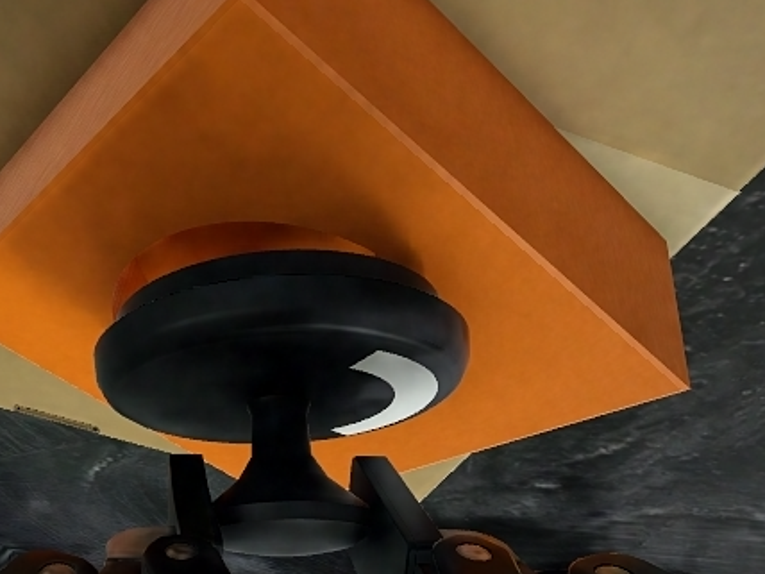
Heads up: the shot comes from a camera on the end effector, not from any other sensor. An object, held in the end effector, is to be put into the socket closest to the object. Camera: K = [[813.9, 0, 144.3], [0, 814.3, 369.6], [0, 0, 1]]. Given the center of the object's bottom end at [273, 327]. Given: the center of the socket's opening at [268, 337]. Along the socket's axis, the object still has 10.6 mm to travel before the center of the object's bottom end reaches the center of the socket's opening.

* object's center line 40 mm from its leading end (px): [284, 515]

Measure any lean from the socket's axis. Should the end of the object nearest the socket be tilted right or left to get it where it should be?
right

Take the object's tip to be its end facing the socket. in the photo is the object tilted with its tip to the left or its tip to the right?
left

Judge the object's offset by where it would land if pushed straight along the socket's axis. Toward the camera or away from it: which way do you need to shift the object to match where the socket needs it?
Away

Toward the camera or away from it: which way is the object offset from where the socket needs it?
Toward
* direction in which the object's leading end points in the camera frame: [0.00, -0.93, 0.36]
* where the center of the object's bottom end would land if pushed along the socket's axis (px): [280, 289]

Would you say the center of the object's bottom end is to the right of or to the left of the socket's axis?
right

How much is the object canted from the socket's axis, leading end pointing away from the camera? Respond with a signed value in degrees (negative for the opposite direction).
-13

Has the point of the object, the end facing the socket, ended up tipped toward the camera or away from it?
Toward the camera
